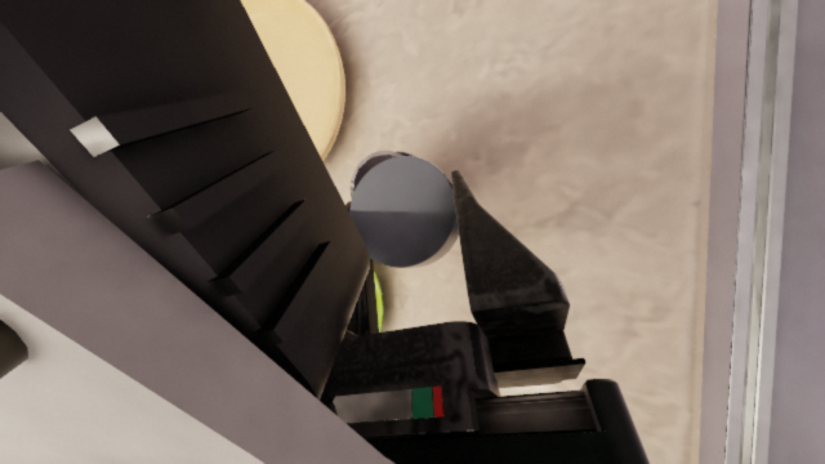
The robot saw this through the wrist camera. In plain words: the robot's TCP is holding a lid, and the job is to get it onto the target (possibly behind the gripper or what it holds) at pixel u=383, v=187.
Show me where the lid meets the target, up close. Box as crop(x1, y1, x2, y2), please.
crop(280, 40, 570, 330)
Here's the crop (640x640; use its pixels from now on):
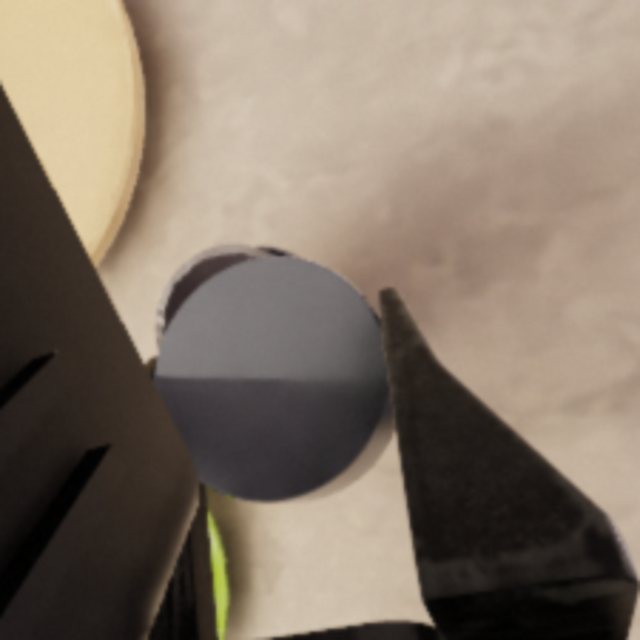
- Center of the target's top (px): (228, 324)
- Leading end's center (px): (291, 390)
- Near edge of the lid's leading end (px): (397, 424)
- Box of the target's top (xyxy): [154, 243, 306, 405]
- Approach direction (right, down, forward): [0.27, 0.00, 0.96]
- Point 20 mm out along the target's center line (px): (195, 311)
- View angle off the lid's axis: 20°
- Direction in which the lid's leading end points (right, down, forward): [0.30, 0.11, 0.95]
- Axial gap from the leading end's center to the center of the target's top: 14.7 mm
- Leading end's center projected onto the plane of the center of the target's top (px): (307, 393)
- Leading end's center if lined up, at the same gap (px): (204, 315)

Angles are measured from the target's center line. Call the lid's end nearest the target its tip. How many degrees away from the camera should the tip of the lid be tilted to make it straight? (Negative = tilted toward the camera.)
4°

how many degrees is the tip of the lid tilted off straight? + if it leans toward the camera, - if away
+4°

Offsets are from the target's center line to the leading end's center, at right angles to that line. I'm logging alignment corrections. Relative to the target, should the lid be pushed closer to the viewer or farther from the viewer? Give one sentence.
It should be pushed farther from the viewer.

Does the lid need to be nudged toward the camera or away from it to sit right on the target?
Away from it

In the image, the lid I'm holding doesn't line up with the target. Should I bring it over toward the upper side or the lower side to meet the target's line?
upper

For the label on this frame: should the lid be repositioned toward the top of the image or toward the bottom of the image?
Top

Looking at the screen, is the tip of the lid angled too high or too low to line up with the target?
Too low

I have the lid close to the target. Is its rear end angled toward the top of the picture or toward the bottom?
Top
